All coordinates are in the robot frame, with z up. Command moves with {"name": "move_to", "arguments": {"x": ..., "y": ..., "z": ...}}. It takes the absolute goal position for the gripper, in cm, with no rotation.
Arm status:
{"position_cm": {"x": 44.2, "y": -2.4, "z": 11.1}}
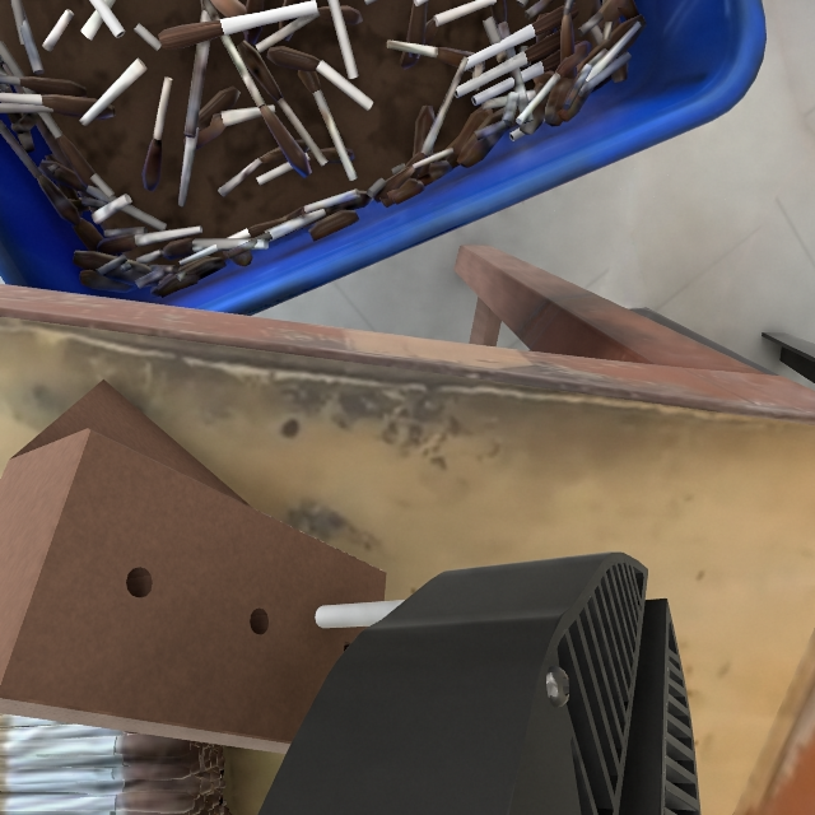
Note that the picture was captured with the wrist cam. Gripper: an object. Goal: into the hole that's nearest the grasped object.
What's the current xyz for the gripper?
{"x": 44.2, "y": -2.4, "z": 11.1}
